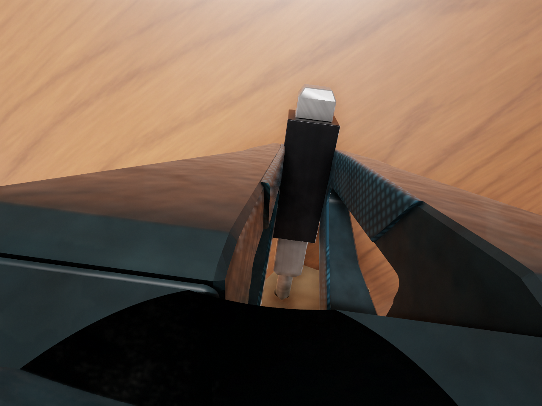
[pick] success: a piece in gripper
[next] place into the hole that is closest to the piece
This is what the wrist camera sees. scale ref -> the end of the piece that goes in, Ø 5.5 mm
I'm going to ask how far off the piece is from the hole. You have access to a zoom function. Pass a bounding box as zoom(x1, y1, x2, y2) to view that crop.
zoom(200, 210, 330, 340)
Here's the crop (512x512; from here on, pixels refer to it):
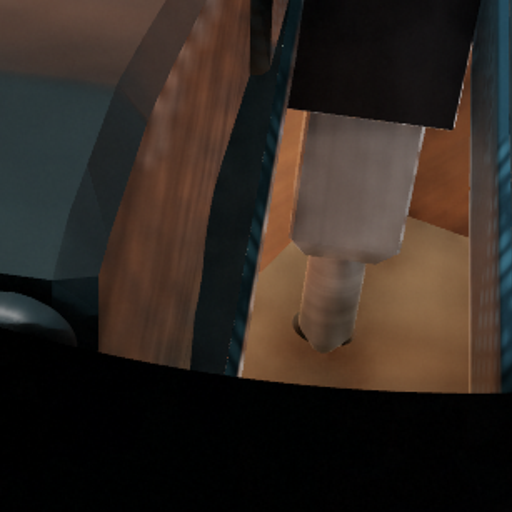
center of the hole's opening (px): (324, 326)
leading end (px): (322, 346)
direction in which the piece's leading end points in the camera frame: [-0.11, 0.88, 0.47]
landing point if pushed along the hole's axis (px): (319, 363)
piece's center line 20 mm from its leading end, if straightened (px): (355, 166)
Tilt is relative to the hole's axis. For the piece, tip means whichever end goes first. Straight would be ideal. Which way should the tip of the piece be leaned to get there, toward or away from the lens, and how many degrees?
Toward the lens, 10°
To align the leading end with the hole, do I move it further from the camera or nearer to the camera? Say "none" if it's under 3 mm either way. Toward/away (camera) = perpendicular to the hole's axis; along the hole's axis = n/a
further
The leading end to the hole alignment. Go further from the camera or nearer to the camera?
further
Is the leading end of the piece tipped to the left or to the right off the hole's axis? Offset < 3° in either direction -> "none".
none
